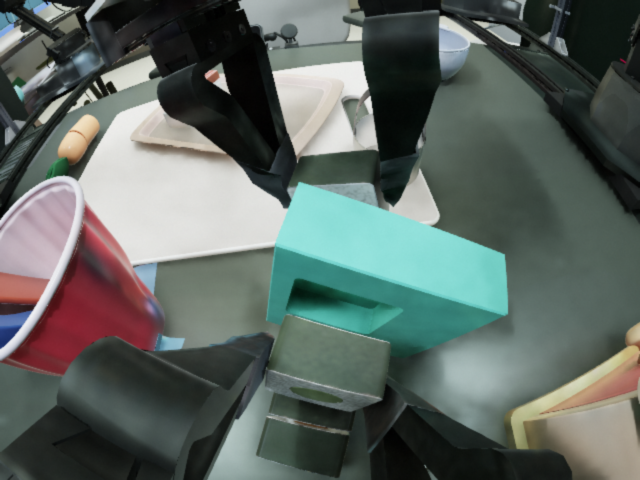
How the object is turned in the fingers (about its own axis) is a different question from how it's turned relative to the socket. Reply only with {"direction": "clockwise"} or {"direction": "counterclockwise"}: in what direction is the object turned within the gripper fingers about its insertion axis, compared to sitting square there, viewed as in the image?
{"direction": "counterclockwise"}
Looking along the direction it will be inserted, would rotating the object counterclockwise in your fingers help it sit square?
No
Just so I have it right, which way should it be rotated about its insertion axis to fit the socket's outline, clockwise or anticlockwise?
Clockwise
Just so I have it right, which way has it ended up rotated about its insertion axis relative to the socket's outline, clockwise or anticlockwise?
Anticlockwise
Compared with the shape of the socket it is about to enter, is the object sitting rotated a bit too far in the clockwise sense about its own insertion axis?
No
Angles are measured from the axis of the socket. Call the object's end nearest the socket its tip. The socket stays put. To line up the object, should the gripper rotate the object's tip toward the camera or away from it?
Rotate the tip 7° toward the camera.
